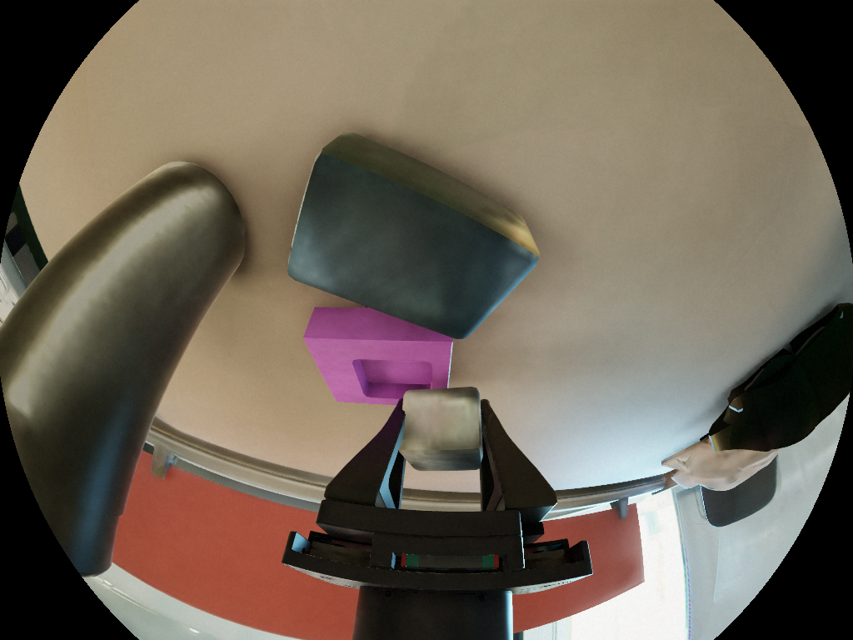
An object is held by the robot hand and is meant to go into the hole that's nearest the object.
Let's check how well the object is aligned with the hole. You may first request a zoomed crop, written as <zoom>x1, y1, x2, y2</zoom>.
<zoom>310, 230, 640, 560</zoom>
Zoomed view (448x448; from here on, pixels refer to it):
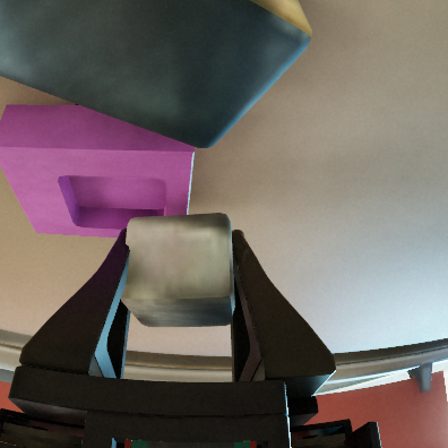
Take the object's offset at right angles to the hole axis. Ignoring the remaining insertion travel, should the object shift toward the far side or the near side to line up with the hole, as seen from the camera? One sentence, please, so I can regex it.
It should shift toward the far side.
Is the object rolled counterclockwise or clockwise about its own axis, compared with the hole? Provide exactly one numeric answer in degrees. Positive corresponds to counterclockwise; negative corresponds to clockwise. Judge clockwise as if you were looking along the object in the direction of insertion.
10
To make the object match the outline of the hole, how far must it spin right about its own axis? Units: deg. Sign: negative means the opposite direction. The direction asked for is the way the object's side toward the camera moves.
10
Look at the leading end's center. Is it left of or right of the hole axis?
Right
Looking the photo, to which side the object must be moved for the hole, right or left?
Left
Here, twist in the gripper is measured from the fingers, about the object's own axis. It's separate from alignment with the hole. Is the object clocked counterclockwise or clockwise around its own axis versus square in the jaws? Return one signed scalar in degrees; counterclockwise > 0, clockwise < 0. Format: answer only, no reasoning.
8
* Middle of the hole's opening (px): (115, 205)
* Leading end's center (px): (183, 235)
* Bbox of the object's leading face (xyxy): [128, 209, 231, 255]
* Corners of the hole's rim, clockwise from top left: (55, 174), (166, 178), (165, 230), (74, 227)
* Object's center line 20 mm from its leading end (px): (182, 279)
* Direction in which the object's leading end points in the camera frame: [0.06, -0.72, 0.69]
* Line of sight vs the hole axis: 60 deg
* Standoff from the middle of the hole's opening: 13.9 mm
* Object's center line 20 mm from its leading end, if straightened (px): (184, 280)
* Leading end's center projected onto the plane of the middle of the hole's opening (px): (183, 207)
